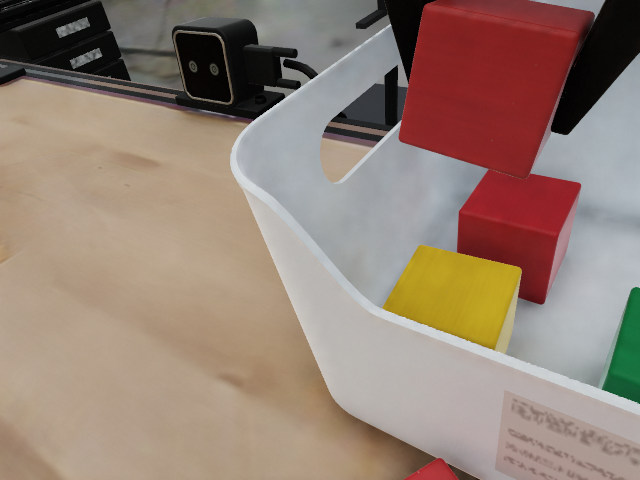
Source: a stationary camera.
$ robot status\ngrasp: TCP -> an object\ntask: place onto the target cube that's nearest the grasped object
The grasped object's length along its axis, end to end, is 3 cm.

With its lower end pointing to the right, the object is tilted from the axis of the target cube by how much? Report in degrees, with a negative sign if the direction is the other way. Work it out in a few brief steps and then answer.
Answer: Lower end at (476, 140)
30 mm back along its center line: (514, 7)
If it were straight, that would be at (484, 10)
The difference has a component of 30.2 px to the right
At about 5.08 px/mm, that's 30.2 / 5.08 = 5.9 mm
Its top leans asin(5.9 / 30) = 11° that way, so its lower end points to the left
So: -11

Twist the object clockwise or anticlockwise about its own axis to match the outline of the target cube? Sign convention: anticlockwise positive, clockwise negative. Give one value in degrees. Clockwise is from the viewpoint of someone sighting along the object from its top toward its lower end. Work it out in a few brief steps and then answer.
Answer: Across its lower end, its midline runs from (418, 123) to (538, 158)
Matched to the target cube, that would run from (418, 124) to (538, 158)
So it's rolled about 1° clockwise
So: 1

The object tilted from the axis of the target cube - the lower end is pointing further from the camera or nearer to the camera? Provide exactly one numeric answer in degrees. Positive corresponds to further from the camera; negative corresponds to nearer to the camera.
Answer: -7

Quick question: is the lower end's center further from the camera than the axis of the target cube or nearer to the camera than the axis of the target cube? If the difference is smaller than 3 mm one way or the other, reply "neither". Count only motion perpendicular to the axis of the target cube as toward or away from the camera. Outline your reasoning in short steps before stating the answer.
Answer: Lower end at (476, 140), target cube at (452, 288)
Gap along the axis ≈ 36.2 mm
Pushed straight on, it lands at (468, 252)
Its miss has a component of 36.9 px further from the camera
Scale that way ≈ 2.43 px/mm
Offset = 36.9 / 2.43 = 15.2 mm
So: further

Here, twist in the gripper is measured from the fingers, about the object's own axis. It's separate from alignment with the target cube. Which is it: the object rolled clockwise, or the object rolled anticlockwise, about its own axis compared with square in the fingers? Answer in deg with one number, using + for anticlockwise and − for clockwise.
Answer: -1

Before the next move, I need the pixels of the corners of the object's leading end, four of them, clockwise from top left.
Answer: (395, 142), (437, 107), (549, 138), (525, 182)

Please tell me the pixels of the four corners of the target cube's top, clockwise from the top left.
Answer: (418, 241), (523, 265), (495, 347), (377, 311)

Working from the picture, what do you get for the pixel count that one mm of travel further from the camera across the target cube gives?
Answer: 2.6

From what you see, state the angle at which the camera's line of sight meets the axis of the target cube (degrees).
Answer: 45°
